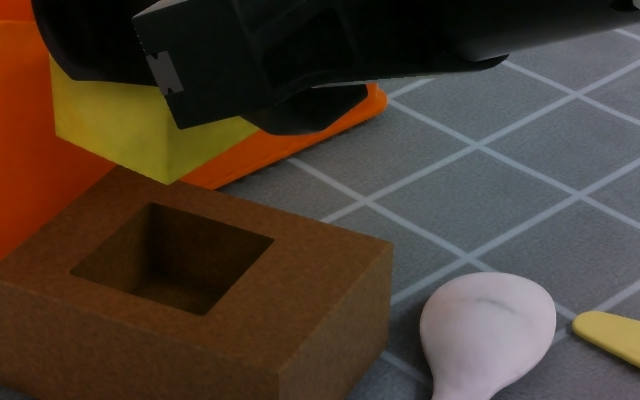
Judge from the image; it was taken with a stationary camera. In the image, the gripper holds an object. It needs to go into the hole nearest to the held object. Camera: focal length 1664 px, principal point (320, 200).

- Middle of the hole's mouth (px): (174, 255)
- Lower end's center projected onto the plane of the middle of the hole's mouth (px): (166, 253)

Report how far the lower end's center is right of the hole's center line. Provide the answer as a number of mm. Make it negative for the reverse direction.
-2

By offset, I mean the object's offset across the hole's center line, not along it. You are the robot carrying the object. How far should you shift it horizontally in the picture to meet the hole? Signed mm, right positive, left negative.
+2 mm
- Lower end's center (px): (163, 131)
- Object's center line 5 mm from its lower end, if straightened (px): (162, 111)
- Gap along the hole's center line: 33 mm

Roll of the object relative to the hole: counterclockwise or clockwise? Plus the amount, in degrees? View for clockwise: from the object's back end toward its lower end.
11.1 degrees clockwise

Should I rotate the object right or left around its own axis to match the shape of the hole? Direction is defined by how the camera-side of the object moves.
Right
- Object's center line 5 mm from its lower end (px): (162, 111)
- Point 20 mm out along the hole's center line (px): (172, 183)

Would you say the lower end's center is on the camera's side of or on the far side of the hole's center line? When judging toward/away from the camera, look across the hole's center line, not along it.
Far side

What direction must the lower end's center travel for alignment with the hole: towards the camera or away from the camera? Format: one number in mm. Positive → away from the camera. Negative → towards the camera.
-1
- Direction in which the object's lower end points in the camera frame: [-0.01, 0.85, 0.53]

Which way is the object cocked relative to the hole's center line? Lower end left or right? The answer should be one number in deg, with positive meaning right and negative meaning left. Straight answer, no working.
0.8
